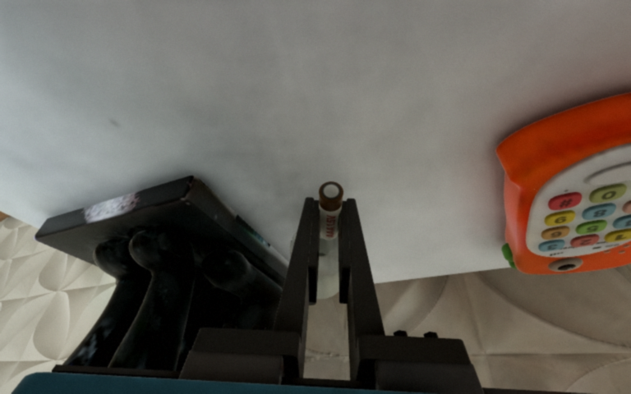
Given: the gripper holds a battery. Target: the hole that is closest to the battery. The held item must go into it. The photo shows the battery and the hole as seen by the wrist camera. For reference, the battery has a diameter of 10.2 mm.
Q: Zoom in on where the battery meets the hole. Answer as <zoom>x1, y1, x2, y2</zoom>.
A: <zoom>270, 170, 370, 270</zoom>
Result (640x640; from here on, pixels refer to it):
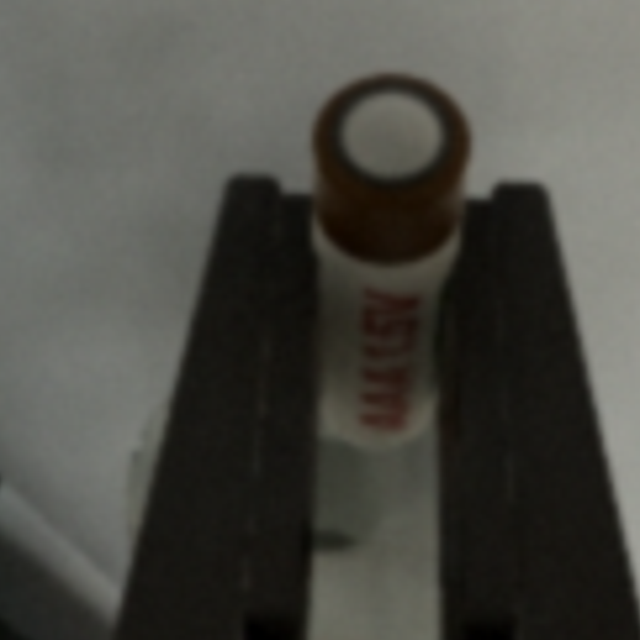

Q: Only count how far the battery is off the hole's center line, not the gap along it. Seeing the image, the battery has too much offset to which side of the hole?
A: The right

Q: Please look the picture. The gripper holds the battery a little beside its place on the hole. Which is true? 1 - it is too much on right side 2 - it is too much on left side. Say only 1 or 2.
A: 1

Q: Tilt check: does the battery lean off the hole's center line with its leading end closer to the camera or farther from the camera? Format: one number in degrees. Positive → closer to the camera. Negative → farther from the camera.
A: -9

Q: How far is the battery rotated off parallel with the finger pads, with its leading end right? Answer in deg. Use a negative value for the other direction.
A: 0

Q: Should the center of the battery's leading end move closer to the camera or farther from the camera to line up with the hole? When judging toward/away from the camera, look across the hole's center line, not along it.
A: Closer

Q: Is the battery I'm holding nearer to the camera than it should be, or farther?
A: It's farther than it should be.
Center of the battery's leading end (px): (377, 392)
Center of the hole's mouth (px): (324, 493)
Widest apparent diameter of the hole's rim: 129 px
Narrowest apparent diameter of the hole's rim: 114 px
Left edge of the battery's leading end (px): (316, 389)
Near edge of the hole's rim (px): (320, 552)
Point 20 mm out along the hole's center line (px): (329, 374)
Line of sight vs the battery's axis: 23°
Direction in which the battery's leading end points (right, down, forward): [0.02, 0.49, 0.87]
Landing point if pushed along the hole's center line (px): (371, 460)
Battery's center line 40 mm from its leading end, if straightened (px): (402, 84)
